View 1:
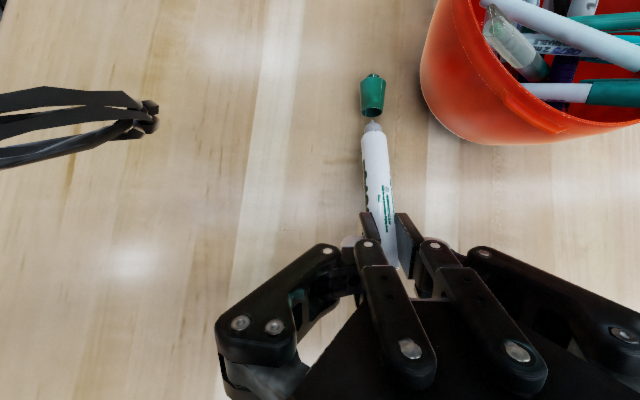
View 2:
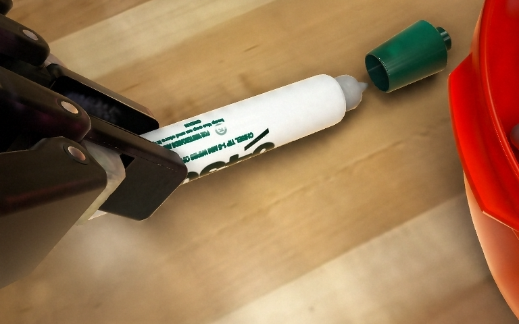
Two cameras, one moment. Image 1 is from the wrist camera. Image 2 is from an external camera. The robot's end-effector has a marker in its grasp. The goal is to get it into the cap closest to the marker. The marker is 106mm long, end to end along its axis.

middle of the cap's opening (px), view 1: [371, 112]
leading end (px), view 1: [372, 120]
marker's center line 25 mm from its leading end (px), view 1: [374, 149]
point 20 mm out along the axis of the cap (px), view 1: [371, 139]
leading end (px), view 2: [367, 84]
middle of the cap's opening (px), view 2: [377, 73]
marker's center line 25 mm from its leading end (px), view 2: [306, 107]
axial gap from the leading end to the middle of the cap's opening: 5 mm
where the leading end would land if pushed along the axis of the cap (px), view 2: [378, 79]
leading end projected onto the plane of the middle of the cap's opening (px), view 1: [372, 114]
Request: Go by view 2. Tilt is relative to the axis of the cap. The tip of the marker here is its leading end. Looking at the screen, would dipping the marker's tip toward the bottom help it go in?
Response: No
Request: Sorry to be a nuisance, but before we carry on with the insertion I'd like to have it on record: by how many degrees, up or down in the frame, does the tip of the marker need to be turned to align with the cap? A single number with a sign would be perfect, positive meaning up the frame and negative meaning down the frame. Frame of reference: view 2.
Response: +6.3°
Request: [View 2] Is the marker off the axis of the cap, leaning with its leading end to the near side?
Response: no
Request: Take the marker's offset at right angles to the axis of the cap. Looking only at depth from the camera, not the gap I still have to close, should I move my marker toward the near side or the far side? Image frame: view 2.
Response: Toward the near side.
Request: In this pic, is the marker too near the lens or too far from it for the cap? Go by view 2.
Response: Too far
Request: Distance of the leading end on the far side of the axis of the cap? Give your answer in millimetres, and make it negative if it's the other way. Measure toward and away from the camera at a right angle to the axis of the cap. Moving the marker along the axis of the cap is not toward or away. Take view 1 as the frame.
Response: +2
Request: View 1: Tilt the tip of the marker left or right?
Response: Right
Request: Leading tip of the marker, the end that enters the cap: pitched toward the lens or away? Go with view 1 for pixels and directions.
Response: Away
